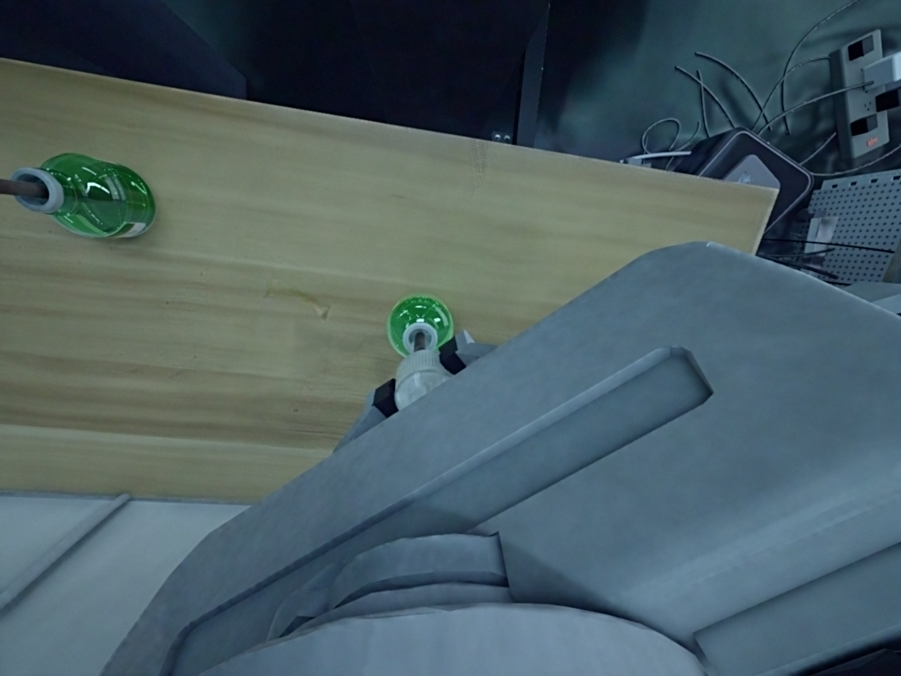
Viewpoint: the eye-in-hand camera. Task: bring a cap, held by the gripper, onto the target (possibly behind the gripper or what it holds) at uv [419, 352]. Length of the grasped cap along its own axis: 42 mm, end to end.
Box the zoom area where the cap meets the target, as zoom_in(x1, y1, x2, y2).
zoom_in(380, 320, 480, 420)
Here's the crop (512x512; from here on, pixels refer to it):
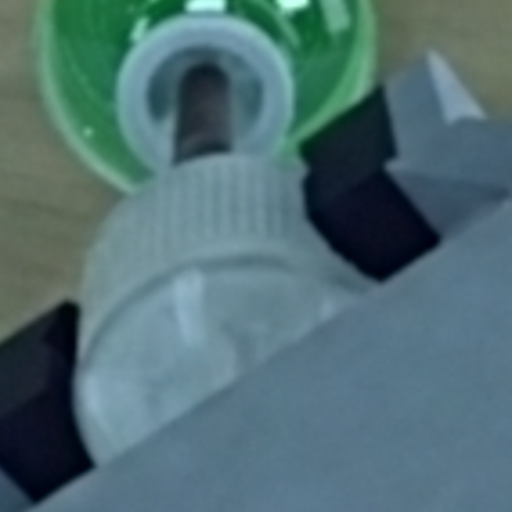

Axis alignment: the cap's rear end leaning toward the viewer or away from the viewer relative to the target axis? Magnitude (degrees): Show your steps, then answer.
Leading end at (240, 290)
10 mm back along its center line: (242, 350)
If it were straight, that would be at (241, 334)
The difference has a component of 16.9 px away from the viewer
At about 10.71 px/mm, that's 16.9 / 10.71 = 1.6 mm
Its rear end leans asin(1.6 / 10) = 9° that way, so its leading end points toward the viewer
=> 9 deg away

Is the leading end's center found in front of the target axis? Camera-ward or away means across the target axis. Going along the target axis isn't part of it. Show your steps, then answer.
Leading end at (240, 290), target at (203, 167)
Gap along the axis ≈ 27.5 mm
Pushed straight on, it lands at (237, 193)
Its miss has a component of 25.8 px away from the viewer
Scale that way ≈ 8.93 px/mm
Offset = 25.8 / 8.93 = 2.9 mm
=> no
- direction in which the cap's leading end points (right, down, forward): [-0.08, -0.42, 0.91]
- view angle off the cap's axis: 31 deg
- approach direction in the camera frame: [-0.08, -0.27, 0.96]
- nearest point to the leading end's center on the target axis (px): (200, 261)
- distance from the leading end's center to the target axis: 4.7 mm
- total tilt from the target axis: 9 deg
